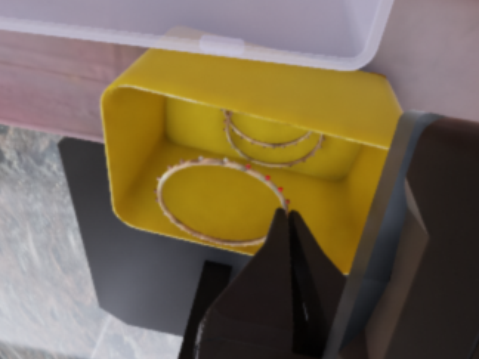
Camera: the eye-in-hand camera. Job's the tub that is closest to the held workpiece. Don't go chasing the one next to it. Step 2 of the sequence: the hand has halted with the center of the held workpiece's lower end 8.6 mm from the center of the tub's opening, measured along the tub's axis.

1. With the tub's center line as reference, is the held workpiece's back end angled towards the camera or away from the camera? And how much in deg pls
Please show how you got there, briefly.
Leading end at (222, 204)
10 mm back along its center line: (217, 223)
If it were straight, that would be at (217, 222)
The difference has a component of 1.5 px away from the camera
At about 1.6 px/mm, that's 1.5 / 1.6 = 0.9 mm
Its back end leans asin(0.9 / 10) = 5° that way, so its leading end points towards the camera
Final answer: 5° away
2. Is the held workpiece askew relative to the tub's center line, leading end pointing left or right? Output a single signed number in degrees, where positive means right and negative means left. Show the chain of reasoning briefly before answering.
Leading end at (222, 204)
10 mm back along its center line: (217, 223)
If it were straight, that would be at (217, 222)
The difference has a component of 0.0 px right
At about 2.5 px/mm, that's 0.0 / 2.5 = 0.0 mm
Its back end leans asin(0.0 / 10) = 0° that way
Final answer: 0
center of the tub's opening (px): (249, 195)
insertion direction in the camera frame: [0.15, -0.69, 0.71]
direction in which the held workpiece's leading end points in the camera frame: [0.17, -0.75, 0.64]
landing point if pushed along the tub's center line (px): (226, 190)
